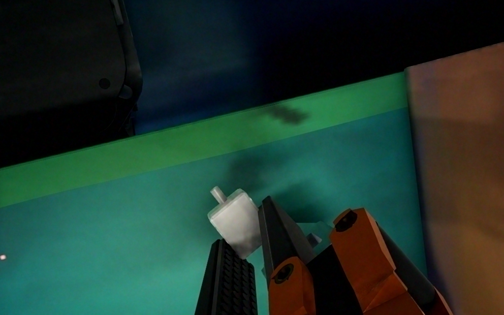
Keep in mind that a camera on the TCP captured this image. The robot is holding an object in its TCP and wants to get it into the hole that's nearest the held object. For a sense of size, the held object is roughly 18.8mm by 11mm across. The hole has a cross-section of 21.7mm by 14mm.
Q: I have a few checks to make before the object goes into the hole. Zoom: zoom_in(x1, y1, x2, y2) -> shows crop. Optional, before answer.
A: zoom_in(160, 110, 360, 310)
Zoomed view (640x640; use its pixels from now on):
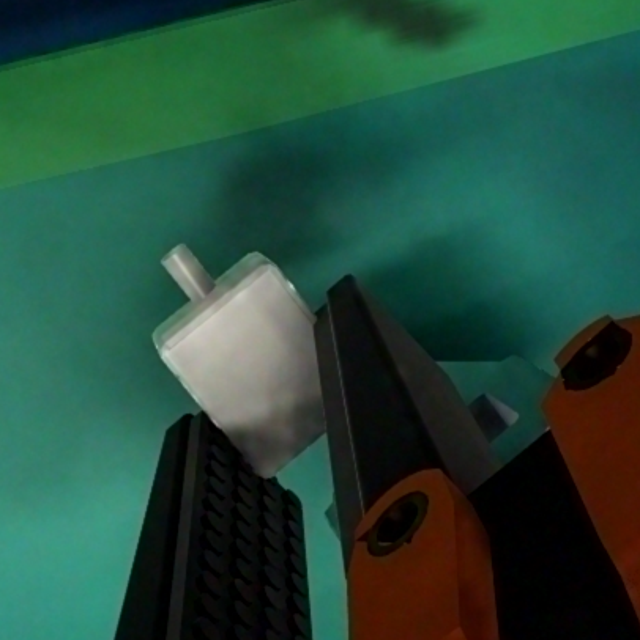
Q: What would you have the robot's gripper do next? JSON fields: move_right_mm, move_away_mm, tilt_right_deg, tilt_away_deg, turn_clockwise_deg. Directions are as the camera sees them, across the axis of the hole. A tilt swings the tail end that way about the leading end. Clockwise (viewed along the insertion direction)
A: {"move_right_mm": 11.9, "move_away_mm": 0.9, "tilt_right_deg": 0, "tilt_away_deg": 1, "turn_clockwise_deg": 0}
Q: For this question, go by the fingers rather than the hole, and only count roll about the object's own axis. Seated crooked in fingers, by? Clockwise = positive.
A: -14°
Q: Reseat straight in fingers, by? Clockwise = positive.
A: +14°
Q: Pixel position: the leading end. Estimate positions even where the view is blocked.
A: [312, 428]
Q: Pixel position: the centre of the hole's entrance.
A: [442, 453]
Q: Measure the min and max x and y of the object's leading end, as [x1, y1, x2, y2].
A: [250, 373, 377, 486]
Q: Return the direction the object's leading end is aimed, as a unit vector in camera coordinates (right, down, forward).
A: [0.60, 0.78, 0.17]
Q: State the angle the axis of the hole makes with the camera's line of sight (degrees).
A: 66
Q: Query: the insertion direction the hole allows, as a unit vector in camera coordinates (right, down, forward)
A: [0.59, 0.79, 0.16]
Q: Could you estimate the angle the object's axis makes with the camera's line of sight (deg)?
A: 69
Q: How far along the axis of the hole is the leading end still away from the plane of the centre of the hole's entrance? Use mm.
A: 15.0 mm
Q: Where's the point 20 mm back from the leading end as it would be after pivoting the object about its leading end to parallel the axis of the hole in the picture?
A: [222, 313]
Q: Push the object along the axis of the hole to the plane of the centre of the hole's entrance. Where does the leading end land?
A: [377, 510]
